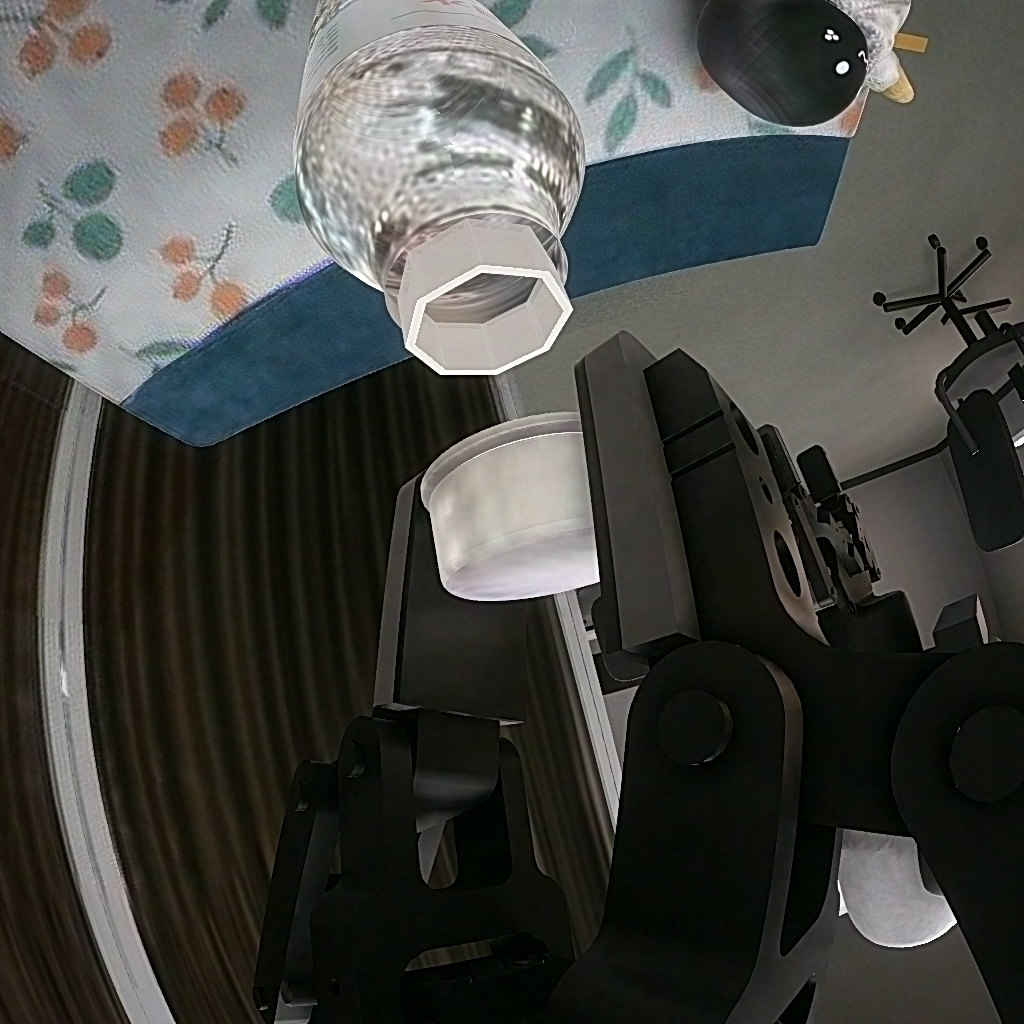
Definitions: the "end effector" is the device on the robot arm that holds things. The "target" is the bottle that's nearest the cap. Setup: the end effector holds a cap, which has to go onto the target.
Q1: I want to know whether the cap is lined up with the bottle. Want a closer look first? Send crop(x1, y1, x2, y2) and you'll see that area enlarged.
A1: crop(230, 220, 760, 750)
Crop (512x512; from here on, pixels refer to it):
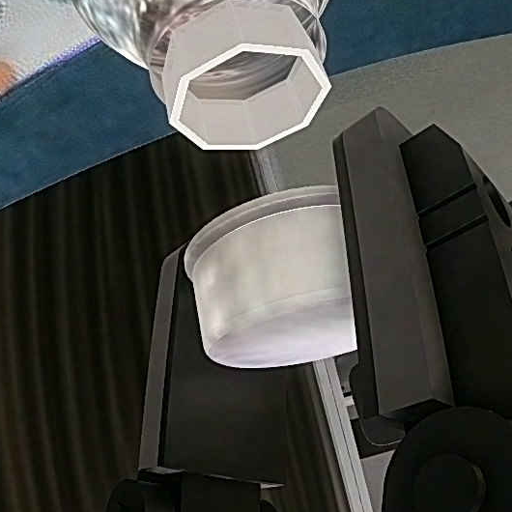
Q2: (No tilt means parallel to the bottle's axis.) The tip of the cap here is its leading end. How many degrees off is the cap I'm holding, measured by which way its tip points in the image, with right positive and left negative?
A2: 3°
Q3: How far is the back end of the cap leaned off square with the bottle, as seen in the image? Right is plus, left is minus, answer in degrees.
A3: -3°
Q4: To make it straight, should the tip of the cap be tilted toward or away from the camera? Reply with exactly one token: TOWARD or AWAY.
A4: TOWARD
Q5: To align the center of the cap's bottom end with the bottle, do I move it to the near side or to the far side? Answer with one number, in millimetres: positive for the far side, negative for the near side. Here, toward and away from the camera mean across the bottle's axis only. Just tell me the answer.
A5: -5
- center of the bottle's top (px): [250, 103]
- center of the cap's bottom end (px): [294, 246]
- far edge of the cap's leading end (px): [304, 283]
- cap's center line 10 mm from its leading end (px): [309, 312]
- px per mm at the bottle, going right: 6.5
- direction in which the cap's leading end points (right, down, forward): [-0.19, -0.91, 0.36]
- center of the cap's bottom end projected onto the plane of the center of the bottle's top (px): [258, 121]
